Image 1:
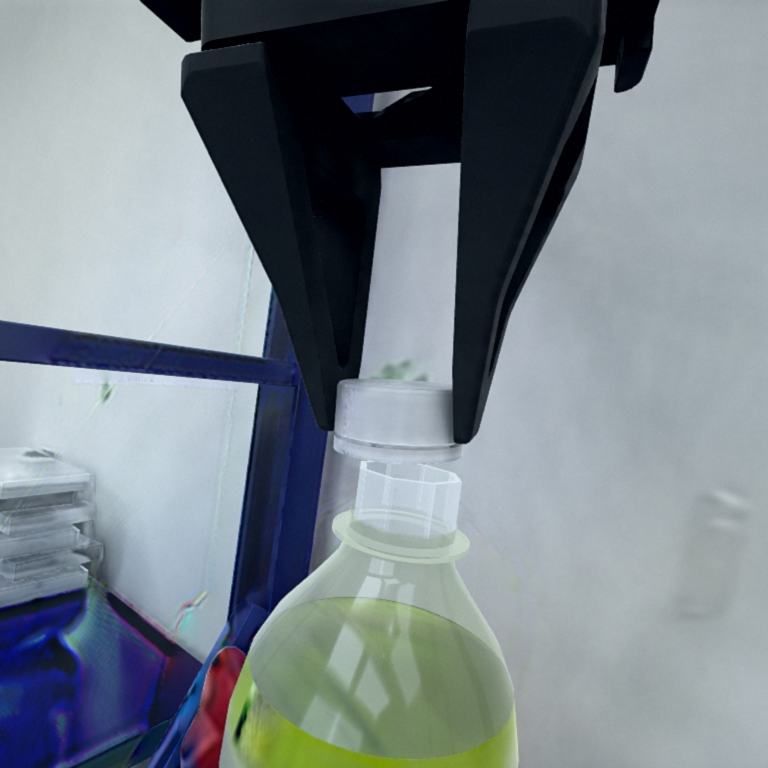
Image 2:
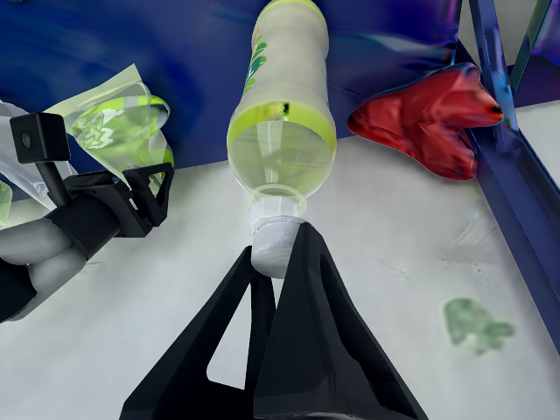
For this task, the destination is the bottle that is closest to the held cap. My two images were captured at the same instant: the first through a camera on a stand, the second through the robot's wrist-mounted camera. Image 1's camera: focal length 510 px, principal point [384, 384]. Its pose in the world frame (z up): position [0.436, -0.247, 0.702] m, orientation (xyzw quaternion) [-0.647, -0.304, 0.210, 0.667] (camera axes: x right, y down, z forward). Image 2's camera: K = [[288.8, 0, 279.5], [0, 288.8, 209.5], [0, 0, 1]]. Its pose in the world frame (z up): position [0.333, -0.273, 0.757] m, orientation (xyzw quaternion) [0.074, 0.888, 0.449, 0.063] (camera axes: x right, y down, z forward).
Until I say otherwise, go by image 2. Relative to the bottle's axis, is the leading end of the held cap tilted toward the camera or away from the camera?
Away

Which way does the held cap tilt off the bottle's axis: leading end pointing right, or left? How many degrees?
0 degrees
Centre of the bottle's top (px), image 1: [409, 470]
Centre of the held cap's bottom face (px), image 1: [397, 449]
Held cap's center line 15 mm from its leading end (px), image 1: [401, 387]
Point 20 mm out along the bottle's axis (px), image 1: [420, 385]
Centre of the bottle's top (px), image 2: [274, 228]
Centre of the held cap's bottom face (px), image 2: [285, 235]
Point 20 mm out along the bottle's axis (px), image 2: [272, 265]
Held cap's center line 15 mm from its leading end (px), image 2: [284, 262]
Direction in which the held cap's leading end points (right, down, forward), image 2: [0.04, -0.75, 0.66]
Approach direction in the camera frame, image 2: [0.04, -0.81, 0.59]
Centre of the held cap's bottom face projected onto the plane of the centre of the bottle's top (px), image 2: [285, 228]
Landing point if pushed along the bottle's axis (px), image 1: [395, 465]

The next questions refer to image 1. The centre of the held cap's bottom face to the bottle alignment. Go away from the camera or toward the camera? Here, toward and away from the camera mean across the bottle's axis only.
Toward

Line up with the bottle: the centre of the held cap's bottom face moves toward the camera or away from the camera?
Toward
